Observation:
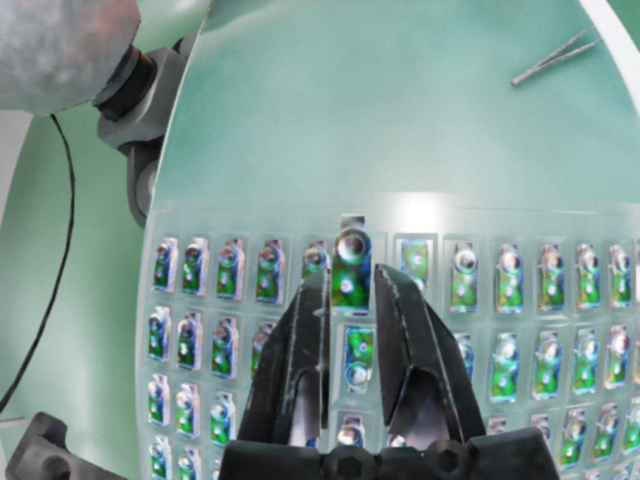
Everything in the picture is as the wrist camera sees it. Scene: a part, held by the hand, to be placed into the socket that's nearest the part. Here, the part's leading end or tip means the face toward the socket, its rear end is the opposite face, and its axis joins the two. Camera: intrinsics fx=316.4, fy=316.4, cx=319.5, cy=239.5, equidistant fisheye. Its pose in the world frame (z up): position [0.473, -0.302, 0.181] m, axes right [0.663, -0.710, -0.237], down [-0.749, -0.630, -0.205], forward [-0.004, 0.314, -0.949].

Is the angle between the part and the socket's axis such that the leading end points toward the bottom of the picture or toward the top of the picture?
Up
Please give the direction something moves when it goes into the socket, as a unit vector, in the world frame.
[0.00, 0.00, -1.00]
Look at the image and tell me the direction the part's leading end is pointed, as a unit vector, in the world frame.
[0.10, 0.35, -0.93]
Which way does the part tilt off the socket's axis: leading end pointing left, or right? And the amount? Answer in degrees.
Left, 10.9°
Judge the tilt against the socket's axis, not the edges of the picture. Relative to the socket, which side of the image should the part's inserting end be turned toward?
Right
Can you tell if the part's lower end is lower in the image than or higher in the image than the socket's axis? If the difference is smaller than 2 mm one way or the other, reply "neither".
neither
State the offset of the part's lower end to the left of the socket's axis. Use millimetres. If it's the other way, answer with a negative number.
0
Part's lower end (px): x=350, y=262
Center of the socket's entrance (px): x=363, y=274
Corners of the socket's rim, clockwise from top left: x=343, y=231, x=388, y=232, x=384, y=319, x=338, y=316
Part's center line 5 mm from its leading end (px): x=351, y=265
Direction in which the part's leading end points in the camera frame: [0.04, -0.11, 0.99]
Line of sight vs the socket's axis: 8.2°
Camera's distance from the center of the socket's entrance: 14.8 cm
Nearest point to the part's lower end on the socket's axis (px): x=351, y=262
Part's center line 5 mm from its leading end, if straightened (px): x=348, y=260
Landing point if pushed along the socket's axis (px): x=363, y=274
